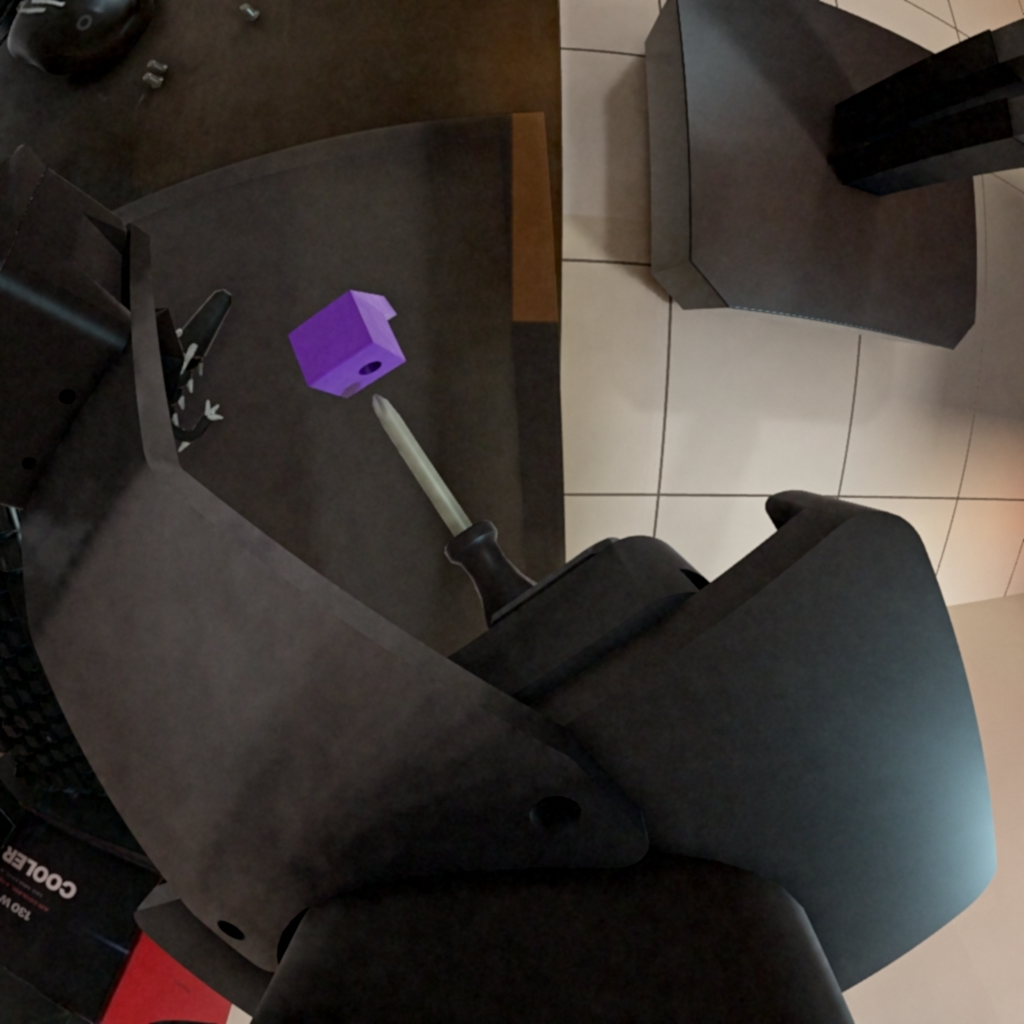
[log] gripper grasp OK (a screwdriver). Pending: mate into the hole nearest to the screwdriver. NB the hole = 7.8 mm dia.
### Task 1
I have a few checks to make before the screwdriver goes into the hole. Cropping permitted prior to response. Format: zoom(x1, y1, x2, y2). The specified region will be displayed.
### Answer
zoom(270, 350, 440, 520)
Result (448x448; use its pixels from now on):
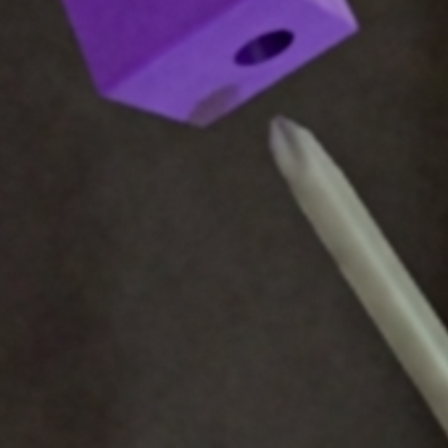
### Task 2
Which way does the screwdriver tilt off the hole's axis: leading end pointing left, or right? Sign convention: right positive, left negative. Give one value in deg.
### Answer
-7
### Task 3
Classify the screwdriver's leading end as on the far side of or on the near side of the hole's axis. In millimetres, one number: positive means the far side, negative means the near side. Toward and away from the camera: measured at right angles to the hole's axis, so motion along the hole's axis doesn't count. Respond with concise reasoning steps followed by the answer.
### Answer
Leading end at (276, 120), hole at (264, 48)
Gap along the axis ≈ 8.7 mm
Pushed straight in, it lands at (249, 58)
Its miss has a component of 3.2 px to the far side
Scale that way ≈ 3.37 px/mm
Offset = 3.2 / 3.37 = 0.9 mm
So: 0.9
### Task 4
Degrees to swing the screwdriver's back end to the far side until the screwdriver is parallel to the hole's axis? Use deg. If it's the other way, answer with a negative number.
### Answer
10
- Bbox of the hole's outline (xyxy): [233, 29, 294, 66]
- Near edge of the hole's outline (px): (258, 35)
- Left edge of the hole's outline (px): (233, 62)
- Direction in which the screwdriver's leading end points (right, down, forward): [-0.56, -0.80, 0.20]
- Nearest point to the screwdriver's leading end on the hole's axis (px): (291, 110)
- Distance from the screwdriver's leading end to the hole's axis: 2.3 mm
